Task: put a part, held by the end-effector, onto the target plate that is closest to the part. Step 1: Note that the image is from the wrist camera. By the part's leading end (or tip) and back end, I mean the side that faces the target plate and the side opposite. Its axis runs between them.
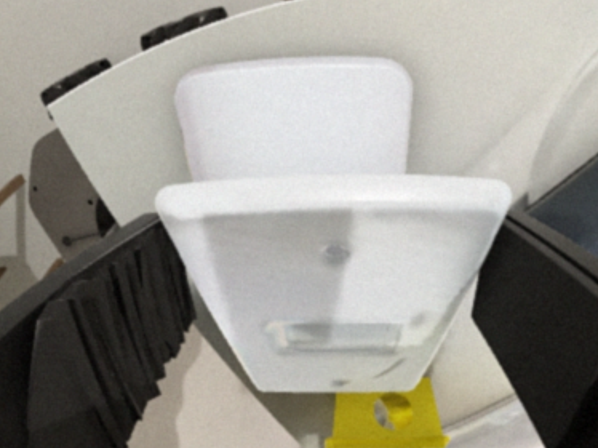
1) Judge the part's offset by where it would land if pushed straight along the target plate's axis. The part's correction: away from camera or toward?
Toward the camera.

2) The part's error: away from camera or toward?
Away from the camera.

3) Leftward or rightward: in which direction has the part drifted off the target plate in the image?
Rightward

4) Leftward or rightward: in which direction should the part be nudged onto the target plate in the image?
Leftward

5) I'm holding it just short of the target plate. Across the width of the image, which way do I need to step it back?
To the left.

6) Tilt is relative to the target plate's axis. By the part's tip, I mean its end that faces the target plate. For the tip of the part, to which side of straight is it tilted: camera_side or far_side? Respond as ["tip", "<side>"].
["tip", "camera_side"]

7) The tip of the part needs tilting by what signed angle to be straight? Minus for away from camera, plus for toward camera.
-11°
